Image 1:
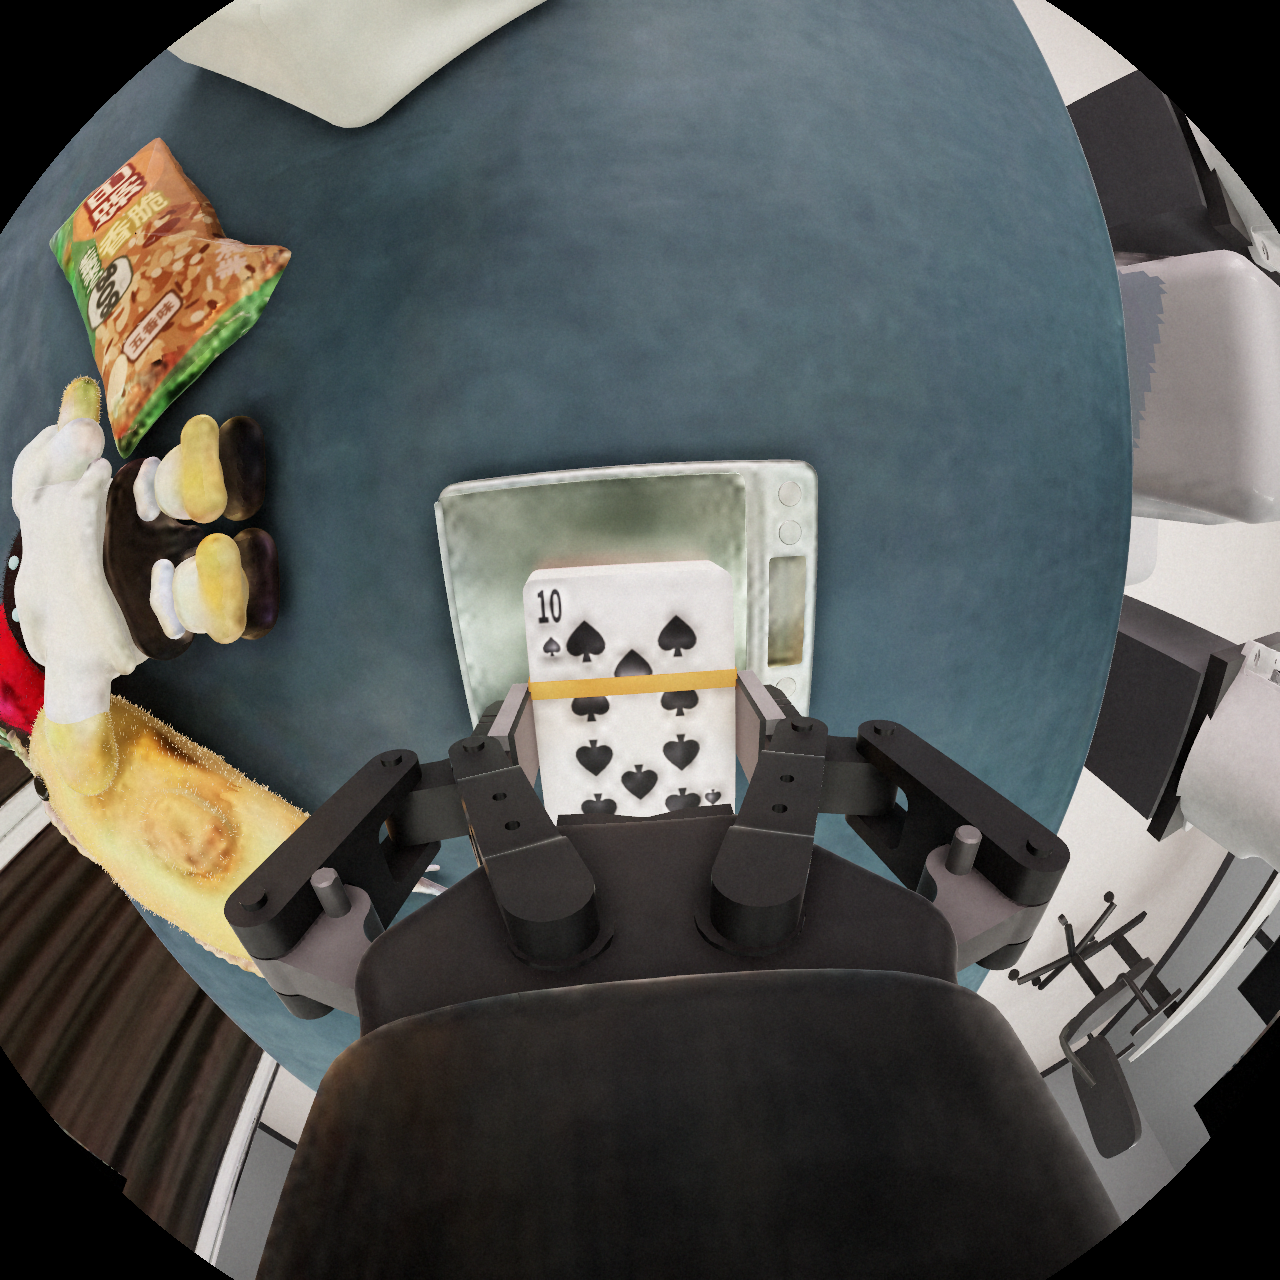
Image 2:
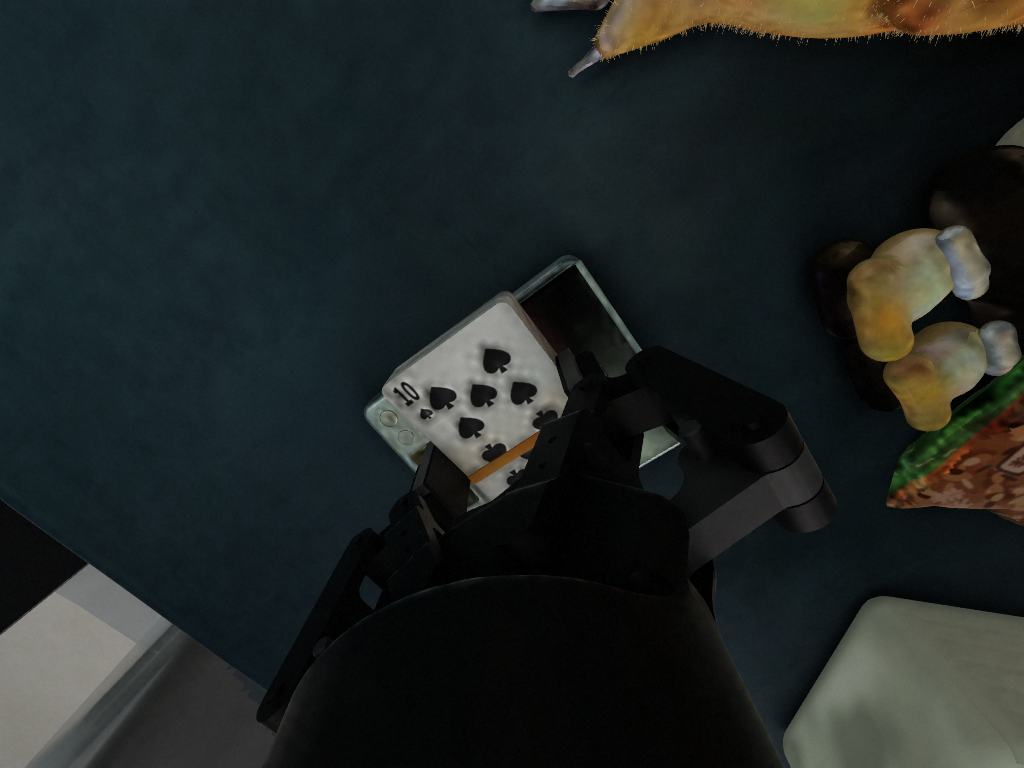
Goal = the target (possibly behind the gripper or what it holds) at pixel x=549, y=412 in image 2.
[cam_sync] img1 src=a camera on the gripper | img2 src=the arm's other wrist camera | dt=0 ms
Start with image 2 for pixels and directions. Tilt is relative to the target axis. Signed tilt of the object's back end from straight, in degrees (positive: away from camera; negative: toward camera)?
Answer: +9°
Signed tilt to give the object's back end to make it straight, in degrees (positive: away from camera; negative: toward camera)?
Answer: -9°
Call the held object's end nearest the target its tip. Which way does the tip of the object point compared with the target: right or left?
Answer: Left
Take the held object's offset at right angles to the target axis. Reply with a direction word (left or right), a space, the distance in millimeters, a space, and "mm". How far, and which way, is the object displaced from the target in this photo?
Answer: left 17.0 mm
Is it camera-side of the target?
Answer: Yes.
